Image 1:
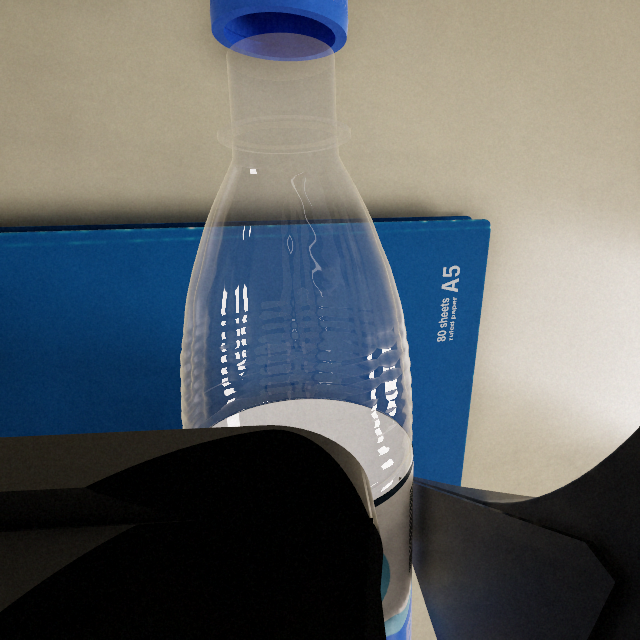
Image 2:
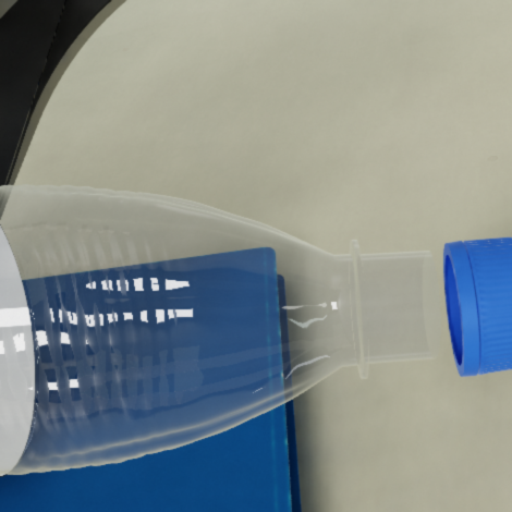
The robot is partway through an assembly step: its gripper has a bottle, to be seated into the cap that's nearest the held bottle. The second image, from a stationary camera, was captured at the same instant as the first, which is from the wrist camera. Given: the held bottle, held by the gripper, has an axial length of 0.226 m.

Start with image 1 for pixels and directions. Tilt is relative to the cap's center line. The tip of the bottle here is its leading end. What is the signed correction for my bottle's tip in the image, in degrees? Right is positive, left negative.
3.1°
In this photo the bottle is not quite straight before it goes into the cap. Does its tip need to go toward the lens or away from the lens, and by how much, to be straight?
Toward the lens, 4.6°
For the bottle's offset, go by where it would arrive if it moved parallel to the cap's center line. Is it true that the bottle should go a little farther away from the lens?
Yes
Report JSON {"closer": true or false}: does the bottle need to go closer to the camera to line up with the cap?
{"closer": false}
